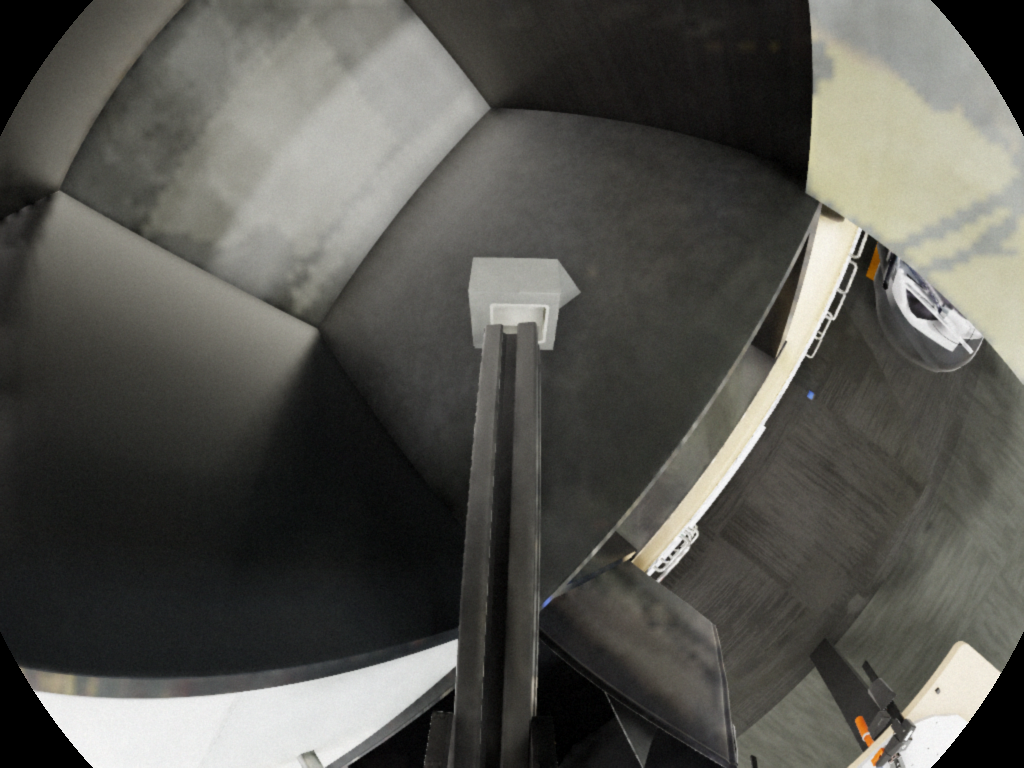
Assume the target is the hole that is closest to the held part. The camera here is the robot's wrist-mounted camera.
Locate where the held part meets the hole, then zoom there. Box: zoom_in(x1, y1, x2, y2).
zoom_in(330, 260, 670, 600)
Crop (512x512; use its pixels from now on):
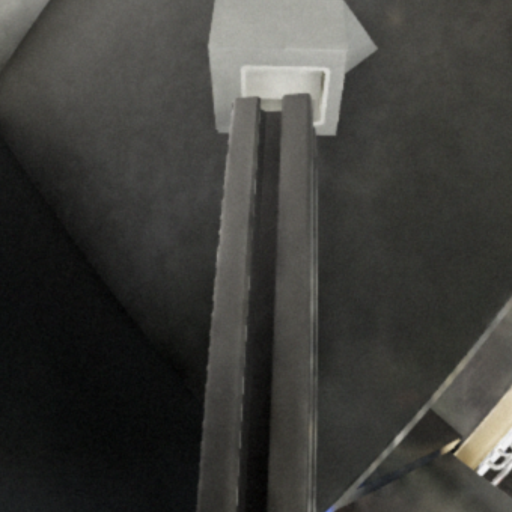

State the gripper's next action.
Twist the held part 8° clockwise, as seen from its rear end. Shift the held part 2.8 mm right and 17.6 mm away from the camera. Then slide it straight in.

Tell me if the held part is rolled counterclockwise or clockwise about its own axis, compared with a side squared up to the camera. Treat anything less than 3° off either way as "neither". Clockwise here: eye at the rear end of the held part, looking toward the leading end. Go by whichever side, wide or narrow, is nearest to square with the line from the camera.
Counterclockwise

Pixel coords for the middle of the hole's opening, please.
(284, 96)

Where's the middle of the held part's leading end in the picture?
(276, 121)

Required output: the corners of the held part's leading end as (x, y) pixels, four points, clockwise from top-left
(232, 98), (310, 92), (317, 142), (245, 146)

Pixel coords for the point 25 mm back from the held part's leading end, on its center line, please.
(273, 183)

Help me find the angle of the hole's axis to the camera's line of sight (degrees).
47

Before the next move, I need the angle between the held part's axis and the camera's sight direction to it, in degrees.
49

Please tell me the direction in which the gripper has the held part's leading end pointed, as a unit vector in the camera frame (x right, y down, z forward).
[0.03, -0.82, 0.57]

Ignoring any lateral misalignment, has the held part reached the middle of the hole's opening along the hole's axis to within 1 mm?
No

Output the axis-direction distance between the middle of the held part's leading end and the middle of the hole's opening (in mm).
27.4

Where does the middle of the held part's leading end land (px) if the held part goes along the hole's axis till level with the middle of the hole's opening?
(277, 63)

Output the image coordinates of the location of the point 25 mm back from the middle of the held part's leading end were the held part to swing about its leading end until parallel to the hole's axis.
(274, 183)
